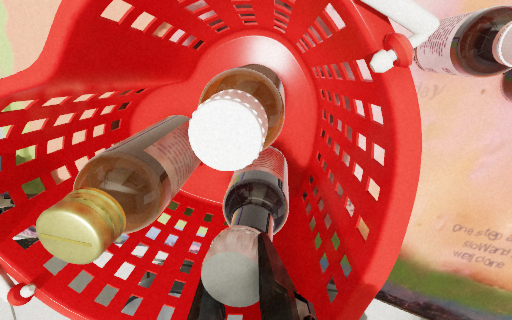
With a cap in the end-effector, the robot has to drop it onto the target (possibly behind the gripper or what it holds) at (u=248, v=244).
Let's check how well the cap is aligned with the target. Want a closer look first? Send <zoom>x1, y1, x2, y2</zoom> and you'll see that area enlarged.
<zoom>210, 210, 310, 310</zoom>
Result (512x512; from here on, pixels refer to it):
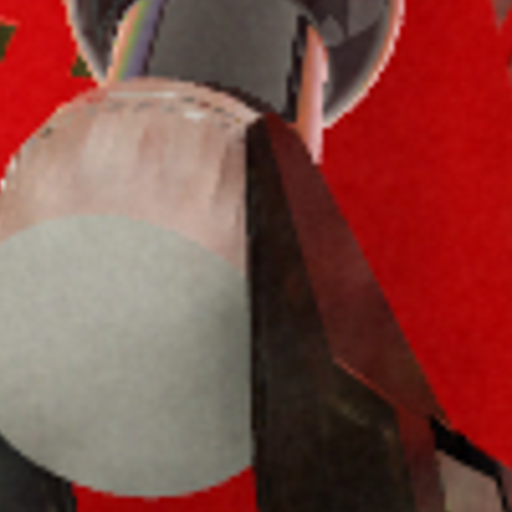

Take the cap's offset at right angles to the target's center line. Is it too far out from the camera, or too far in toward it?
Too far out from the camera, 2.6 mm.

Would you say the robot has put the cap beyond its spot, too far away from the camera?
Yes

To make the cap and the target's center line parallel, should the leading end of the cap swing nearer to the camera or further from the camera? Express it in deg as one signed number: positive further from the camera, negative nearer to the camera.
-4

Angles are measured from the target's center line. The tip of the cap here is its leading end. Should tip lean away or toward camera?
toward

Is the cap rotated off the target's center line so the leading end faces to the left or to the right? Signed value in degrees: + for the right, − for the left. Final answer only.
4

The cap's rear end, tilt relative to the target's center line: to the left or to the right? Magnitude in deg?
Left, 4°
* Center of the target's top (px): (199, 178)
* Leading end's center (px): (168, 210)
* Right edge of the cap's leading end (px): (318, 248)
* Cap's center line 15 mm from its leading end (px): (135, 313)
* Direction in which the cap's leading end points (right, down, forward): [0.16, -0.30, 0.94]
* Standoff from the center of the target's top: 2.6 mm
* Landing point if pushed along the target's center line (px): (171, 193)
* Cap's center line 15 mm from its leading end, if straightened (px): (144, 325)
